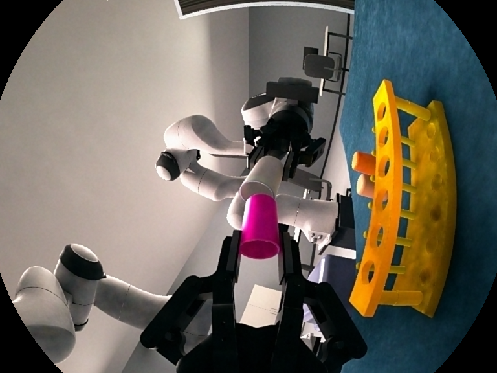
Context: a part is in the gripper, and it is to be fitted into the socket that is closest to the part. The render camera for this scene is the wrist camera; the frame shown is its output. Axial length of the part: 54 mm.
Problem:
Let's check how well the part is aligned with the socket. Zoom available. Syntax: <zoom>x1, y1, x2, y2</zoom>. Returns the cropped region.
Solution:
<zoom>180, 130, 310, 260</zoom>
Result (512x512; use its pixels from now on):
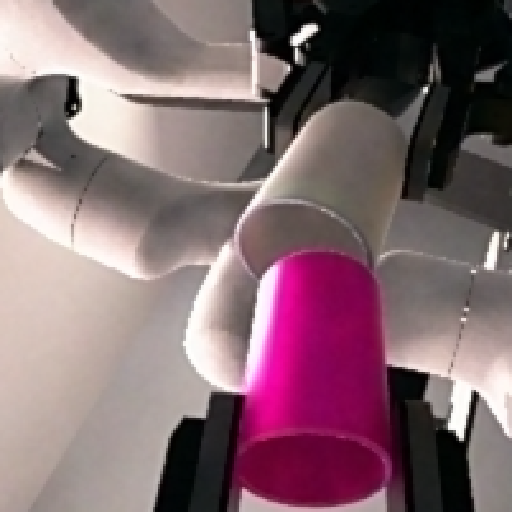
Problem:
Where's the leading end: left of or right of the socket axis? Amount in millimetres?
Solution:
Right, 6.9 mm
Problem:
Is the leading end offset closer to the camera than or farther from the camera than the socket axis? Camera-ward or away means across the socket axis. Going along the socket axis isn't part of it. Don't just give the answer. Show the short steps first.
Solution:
Leading end at (320, 285), socket at (302, 256)
Gap along the axis ≈ 3.8 mm
Pushed straight in, it lands at (324, 275)
Its miss has a component of 8.6 px farther from the camera
Scale that way ≈ 2.8 px/mm
Offset = 8.6 / 2.8 = 3.1 mm
Final answer: Farther
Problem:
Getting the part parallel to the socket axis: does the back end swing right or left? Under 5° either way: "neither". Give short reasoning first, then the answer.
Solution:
Leading end at (320, 285)
50 mm back along its center line: (314, 463)
If it were straight, that would be at (249, 451)
The difference has a component of 63.3 px right
At about 4.93 px/mm, that's 63.3 / 4.93 = 12.8 mm
Its back end leans asin(12.8 / 50) = 15° that way, so its leading end points left
Final answer: Left
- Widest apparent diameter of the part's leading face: 110 px
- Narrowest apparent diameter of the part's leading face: 76 px
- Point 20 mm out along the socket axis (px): (276, 313)
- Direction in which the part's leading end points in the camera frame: [0.07, -0.65, 0.75]
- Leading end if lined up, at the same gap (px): (298, 266)
